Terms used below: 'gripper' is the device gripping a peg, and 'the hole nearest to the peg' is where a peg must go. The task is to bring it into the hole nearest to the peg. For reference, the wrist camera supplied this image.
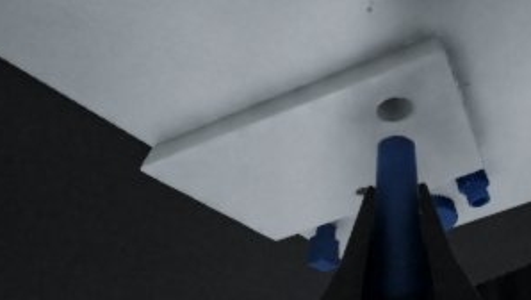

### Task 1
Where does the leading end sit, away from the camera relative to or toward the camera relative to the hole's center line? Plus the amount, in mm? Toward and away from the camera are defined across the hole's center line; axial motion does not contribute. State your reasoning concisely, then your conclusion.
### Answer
Leading end at (396, 146), hole at (394, 110)
Gap along the axis ≈ 19.7 mm
Pushed straight in, it lands at (390, 110)
Its miss has a component of 0.4 px toward the camera
Scale that way ≈ 1.4 px/mm
Offset = 0.4 / 1.4 = 0.3 mm
Answer: Toward, 0.3 mm
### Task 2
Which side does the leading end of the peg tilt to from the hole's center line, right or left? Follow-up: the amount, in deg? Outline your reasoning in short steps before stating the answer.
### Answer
Leading end at (396, 146)
30 mm back along its center line: (398, 225)
If it were straight, that would be at (408, 225)
The difference has a component of 10.3 px left
At about 3.02 px/mm, that's 10.3 / 3.02 = 3.4 mm
Its rear end leans asin(3.4 / 30) = 7° that way, so its leading end points right
Answer: Right, 7 degrees
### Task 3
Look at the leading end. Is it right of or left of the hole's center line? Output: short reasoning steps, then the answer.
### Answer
Leading end at (396, 146), hole at (394, 110)
Gap along the axis ≈ 19.7 mm
Pushed straight in, it lands at (390, 110)
Its miss has a component of 4.3 px left
Scale that way ≈ 2.11 px/mm
Offset = 4.3 / 2.11 = 2.0 mm
Answer: Left
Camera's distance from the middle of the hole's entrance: 13.9 cm
